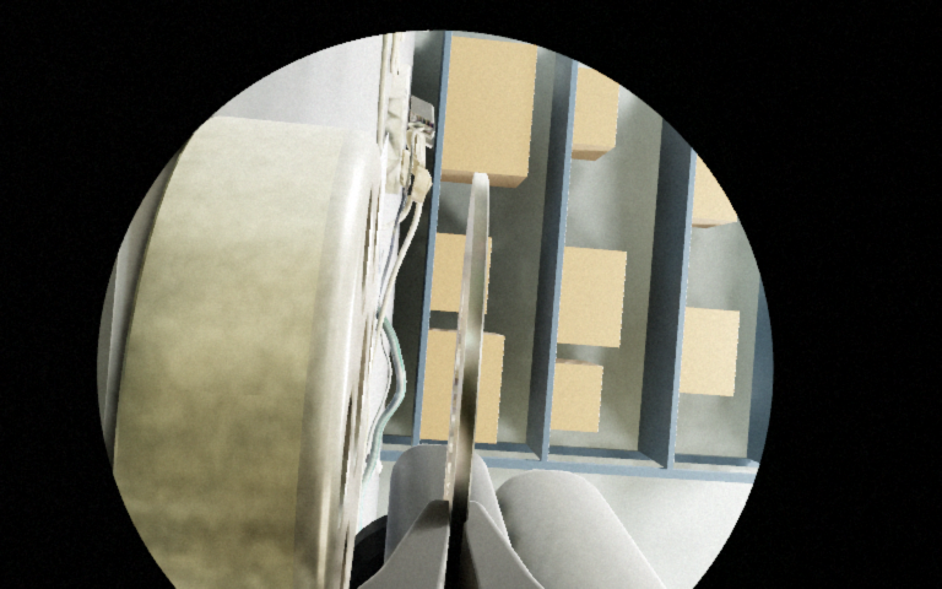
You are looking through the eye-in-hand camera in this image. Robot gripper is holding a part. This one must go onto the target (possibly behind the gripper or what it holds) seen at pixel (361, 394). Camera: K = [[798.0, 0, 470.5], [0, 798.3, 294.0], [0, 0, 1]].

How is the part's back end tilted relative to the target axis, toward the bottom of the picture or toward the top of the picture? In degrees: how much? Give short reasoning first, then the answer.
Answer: Leading end at [454, 400]
10 mm back along its center line: [503, 404]
If it were straight, that would be at [503, 404]
The difference has a component of 0.5 px toward the bottom of the picture
At about 4.97 px/mm, that's 0.5 / 4.97 = 0.1 mm
Its back end leans asin(0.1 / 10) = 1° that way, so its leading end points toward the top of the picture
So: 1 degree down

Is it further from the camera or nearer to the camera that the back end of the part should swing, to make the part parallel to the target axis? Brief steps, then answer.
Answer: If it were straight, the part would be seen about 94° from end-on
It's seen about 91° from end-on
Its back end leans 94 - 91 = 3° nearer to the camera, so its leading end points further from the camera
So: Further

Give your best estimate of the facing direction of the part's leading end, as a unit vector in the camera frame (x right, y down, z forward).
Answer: [-1.00, -0.08, -0.03]

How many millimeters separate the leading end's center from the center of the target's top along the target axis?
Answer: 18.8 mm

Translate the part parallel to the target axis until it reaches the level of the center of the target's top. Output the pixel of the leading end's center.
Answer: [361, 394]

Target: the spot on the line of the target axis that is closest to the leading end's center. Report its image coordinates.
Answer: [454, 400]
